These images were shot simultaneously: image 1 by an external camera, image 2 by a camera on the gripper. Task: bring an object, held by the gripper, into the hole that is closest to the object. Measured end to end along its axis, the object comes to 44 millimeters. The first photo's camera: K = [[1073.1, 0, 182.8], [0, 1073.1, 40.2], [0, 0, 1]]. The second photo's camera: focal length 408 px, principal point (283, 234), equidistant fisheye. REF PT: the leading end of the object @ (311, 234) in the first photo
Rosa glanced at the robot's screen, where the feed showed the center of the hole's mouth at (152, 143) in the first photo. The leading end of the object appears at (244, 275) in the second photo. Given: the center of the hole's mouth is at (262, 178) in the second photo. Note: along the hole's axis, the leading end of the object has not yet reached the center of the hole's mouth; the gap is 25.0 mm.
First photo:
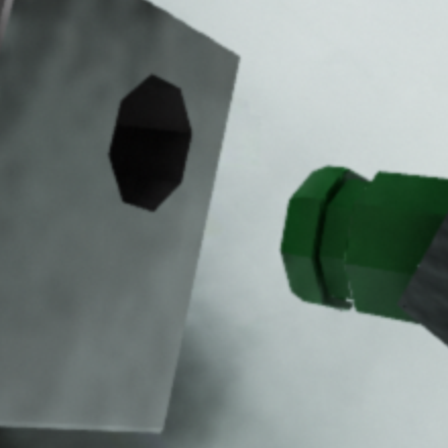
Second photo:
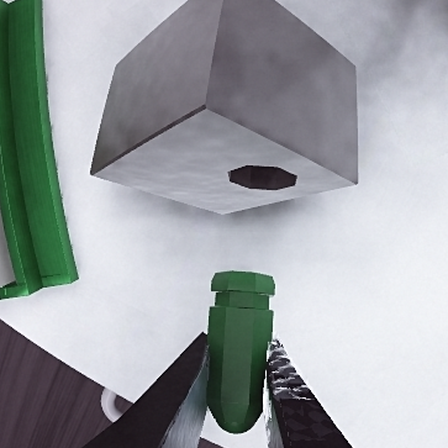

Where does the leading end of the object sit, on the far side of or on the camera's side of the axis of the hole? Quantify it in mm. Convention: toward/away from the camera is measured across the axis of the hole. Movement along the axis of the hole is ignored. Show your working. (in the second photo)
The second photo: leading end at (244, 275), hole at (262, 178)
The first photo: leading end at (311, 234), hole at (152, 143)
Let g be the gap along the axis, d the offset away from the second photo's camera, and s the offset to the right in the second photo
s ≈ -3.0 mm
In the second photo it looks 26.5 mm out along the axis: 0.94 g + 0.35 d + 0.01 s = 26.5
In the first photo it looks 9.1 mm across the axis (down is positive): 0.84 d - 0.55 s = 9.1
Solving: g = 24.9 mm, d = 8.9 mm
Answer: Far side, 8.9 mm
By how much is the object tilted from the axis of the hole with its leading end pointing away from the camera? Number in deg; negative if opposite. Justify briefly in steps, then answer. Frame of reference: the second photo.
Leading end at (244, 275)
30 mm back along its center line: (237, 384)
If it were straight, that would be at (238, 384)
The difference has a component of 0.3 px towards the camera
At about 0.56 px/mm, that's 0.3 / 0.56 = 0.5 mm
Its back end leans asin(0.5 / 30) = 1° that way, so its leading end points away from the camera
Answer: 1
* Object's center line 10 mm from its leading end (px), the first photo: (383, 245)
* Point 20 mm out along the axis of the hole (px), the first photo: (276, 158)
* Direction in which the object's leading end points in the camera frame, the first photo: [-0.81, -0.03, 0.58]
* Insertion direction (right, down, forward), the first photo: [-0.82, -0.04, 0.57]
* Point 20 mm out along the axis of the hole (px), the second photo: (257, 252)
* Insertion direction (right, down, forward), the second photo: [0.05, -0.97, 0.22]
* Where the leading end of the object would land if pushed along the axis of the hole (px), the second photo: (250, 188)
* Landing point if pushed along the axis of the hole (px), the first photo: (154, 209)
